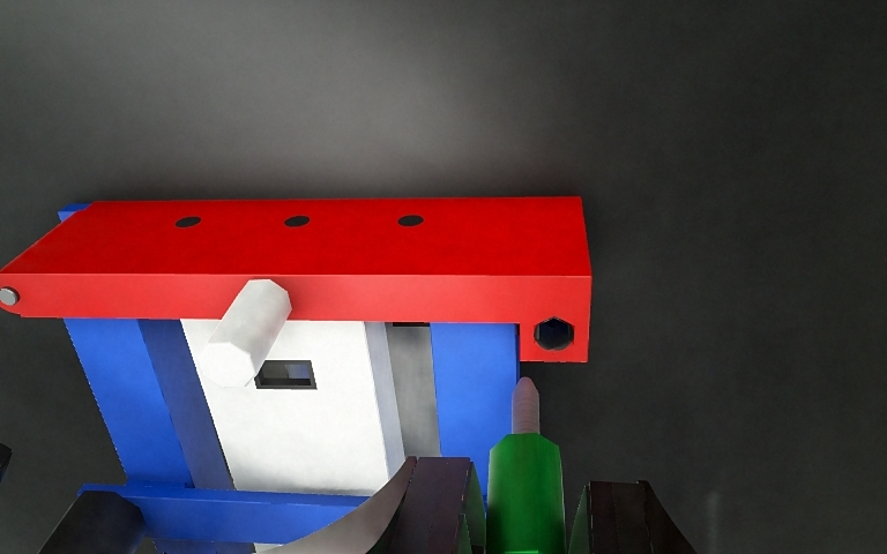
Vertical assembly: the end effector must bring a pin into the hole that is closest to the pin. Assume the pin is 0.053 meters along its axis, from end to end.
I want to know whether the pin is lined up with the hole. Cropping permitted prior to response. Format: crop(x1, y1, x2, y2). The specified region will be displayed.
crop(430, 290, 630, 490)
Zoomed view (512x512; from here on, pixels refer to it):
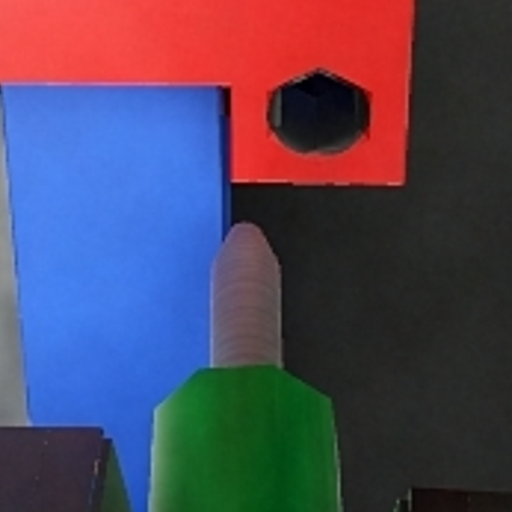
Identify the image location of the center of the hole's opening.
(318, 115)
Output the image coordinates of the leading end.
(245, 233)
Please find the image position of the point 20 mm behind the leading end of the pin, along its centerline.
(246, 388)
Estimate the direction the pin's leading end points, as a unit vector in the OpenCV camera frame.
[0.10, -0.51, 0.85]
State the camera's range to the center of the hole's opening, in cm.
16.7 cm
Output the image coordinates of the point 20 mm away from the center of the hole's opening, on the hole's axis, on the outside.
(324, 256)
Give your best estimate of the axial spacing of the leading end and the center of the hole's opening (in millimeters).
5.9 mm
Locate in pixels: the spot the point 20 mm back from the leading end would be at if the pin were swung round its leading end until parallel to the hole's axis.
(242, 387)
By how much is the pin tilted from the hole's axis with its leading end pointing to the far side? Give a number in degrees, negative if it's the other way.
0
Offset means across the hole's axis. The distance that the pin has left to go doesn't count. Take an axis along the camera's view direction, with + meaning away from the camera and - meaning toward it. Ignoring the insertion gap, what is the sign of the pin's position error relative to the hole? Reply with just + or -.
+
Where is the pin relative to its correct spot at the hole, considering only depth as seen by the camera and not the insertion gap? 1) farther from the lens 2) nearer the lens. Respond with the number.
1
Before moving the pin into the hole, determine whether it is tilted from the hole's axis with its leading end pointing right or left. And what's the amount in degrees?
Left, 1°
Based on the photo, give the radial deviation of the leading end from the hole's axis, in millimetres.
11.3 mm
